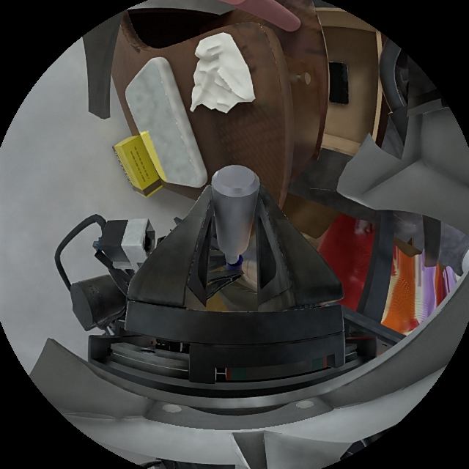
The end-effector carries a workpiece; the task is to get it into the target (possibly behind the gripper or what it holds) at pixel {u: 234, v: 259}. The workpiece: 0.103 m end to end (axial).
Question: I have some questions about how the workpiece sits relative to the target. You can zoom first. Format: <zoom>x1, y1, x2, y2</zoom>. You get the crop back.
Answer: <zoom>180, 200, 280, 300</zoom>
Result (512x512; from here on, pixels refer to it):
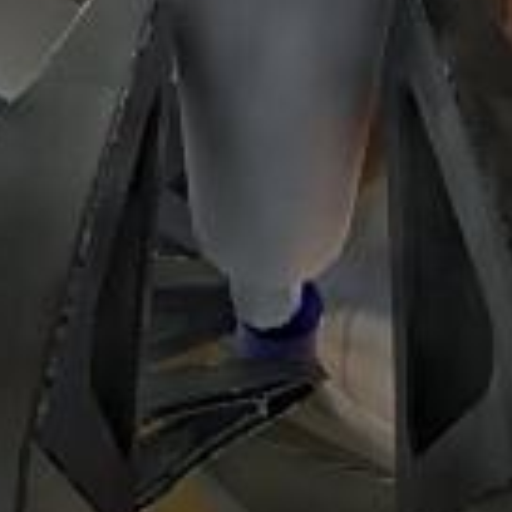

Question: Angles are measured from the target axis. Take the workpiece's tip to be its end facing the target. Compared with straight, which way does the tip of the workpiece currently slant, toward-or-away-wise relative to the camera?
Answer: Away from the camera

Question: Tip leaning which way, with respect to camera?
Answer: Away from the camera.

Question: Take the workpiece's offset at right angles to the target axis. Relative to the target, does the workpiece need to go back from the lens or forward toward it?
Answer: Back from the lens, 4.3 mm.
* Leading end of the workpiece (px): (265, 297)
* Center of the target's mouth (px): (280, 306)
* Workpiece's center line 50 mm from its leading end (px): (270, 158)
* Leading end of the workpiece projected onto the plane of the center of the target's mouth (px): (264, 323)
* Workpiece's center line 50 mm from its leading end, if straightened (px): (272, 136)
